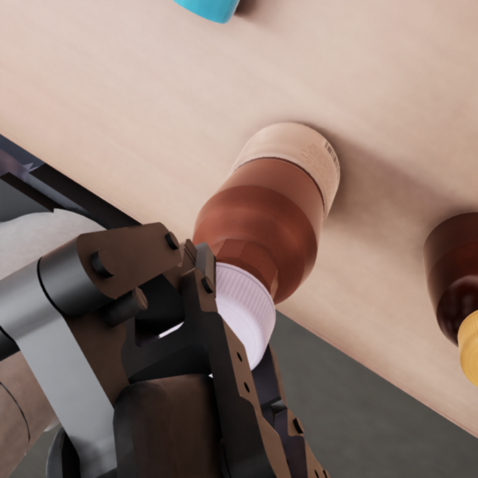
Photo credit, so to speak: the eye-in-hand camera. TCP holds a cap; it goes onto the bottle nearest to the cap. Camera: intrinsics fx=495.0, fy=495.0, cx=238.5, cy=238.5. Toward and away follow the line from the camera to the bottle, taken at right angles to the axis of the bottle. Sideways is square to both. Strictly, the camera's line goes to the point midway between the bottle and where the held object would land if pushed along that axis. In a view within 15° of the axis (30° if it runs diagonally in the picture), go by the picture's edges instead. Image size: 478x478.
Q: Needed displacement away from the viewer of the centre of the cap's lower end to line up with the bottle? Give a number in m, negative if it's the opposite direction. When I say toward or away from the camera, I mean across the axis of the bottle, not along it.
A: 0.0057
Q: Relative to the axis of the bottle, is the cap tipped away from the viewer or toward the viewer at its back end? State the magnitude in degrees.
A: 1° away
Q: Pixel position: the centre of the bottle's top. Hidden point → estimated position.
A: [230, 292]
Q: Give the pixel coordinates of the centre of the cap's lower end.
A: [223, 306]
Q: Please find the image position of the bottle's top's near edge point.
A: [245, 261]
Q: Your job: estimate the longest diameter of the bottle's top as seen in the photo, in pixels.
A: 84
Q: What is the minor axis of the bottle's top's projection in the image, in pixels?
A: 66
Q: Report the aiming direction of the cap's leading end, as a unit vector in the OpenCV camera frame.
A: [0.26, -0.48, 0.84]
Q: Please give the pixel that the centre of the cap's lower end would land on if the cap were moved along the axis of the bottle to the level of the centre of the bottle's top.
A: [235, 283]
